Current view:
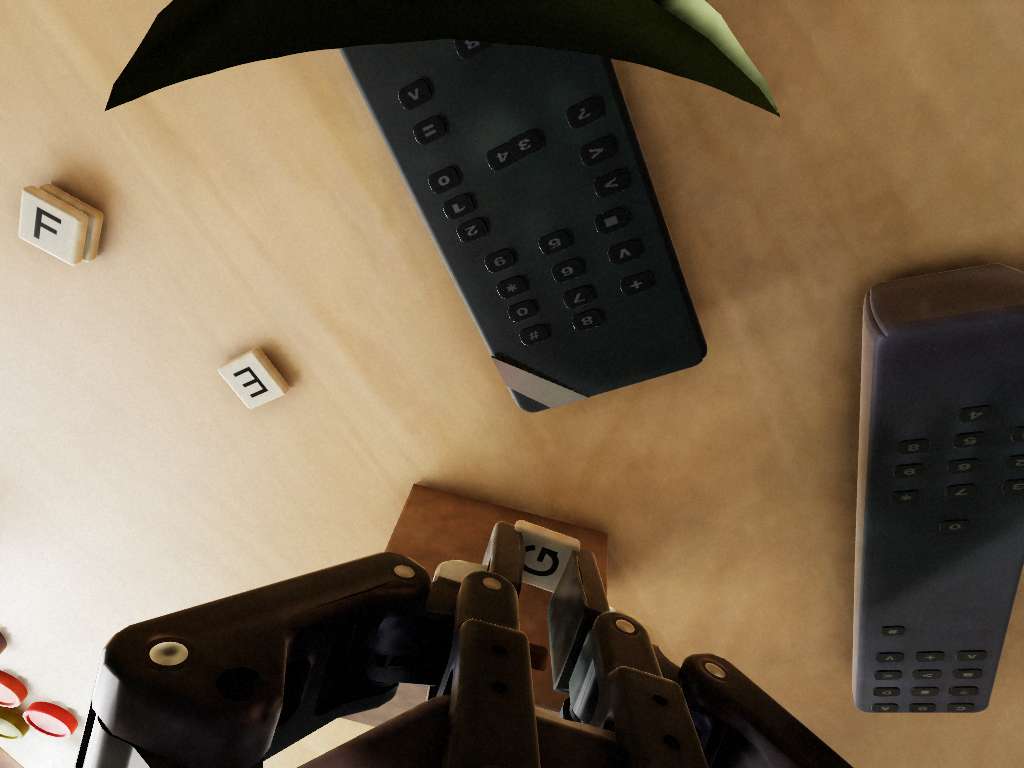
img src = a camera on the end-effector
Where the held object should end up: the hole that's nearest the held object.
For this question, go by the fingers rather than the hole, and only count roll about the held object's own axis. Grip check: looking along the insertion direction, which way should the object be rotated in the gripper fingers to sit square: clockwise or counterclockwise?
Counterclockwise
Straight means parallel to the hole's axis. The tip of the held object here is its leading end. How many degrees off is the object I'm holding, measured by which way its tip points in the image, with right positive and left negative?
-5°
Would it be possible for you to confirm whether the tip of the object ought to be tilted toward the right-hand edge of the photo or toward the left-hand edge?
It ought to be tilted toward the right-hand edge.
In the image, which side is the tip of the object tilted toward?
Left
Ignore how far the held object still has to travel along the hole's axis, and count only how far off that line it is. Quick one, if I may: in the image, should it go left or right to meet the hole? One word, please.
right
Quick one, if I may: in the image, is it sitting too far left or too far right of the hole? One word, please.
left
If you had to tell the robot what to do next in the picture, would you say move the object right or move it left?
I'd say move it right.
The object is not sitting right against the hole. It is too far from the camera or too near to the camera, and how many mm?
Too far from the camera, by 5.6 mm.
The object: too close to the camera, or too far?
Too far
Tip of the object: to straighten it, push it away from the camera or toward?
Away
